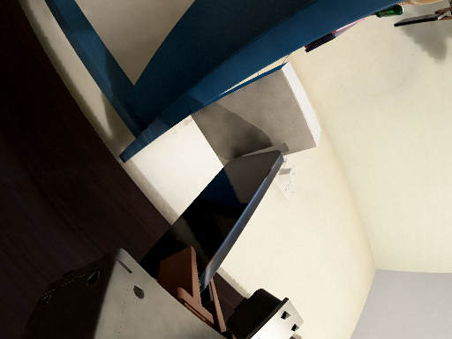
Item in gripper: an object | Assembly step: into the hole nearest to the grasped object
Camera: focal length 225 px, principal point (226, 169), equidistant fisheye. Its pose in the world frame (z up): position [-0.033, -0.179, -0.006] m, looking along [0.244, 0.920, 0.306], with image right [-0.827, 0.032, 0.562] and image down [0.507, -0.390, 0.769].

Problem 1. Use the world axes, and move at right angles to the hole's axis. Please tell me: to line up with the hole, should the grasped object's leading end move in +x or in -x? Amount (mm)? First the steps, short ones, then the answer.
Move right ≈ 0.4 mm, along [-0.48, -0.25, 0.84]
Move away from the camera ≈ -2.0 mm, along [0.74, 0.40, 0.54]
x: 0.4 × -0.48 + -2.0 × 0.74 = -1.7 mm
Answer: -x, 1.7 mm

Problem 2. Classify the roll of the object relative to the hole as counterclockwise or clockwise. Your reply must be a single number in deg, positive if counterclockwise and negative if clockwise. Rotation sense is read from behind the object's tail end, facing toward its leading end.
-3

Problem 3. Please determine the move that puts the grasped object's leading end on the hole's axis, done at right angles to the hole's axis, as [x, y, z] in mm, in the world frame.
[-1.7, -0.9, -0.8]

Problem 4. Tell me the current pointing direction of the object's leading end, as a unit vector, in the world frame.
[-0.54, 0.84, 0.04]

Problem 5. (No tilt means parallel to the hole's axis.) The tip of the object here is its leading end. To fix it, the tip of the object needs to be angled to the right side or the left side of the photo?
It needs to be angled to the left side.

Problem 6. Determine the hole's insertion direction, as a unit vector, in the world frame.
[-0.47, 0.88, 0.00]

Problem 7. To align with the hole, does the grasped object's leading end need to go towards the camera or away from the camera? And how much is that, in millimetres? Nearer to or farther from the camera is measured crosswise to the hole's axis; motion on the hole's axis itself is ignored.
Towards, 2.0 mm

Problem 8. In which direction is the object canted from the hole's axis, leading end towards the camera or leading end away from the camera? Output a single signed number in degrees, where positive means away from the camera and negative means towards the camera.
-3

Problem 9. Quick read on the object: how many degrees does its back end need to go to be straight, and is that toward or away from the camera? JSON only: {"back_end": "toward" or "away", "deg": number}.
{"back_end": "toward", "deg": 3}
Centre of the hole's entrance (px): (258, 155)
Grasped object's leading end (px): (257, 157)
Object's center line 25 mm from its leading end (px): (247, 169)
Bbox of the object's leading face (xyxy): [234, 149, 282, 164]
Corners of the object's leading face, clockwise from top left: (234, 157), (279, 149), (282, 157), (237, 164)
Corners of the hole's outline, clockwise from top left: (231, 158), (285, 142), (289, 151), (235, 166)
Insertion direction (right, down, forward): [0.42, -0.58, 0.70]
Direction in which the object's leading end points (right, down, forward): [0.50, -0.57, 0.65]
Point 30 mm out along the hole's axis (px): (249, 170)
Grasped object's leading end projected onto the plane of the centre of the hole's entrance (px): (257, 156)
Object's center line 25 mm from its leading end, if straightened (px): (249, 170)
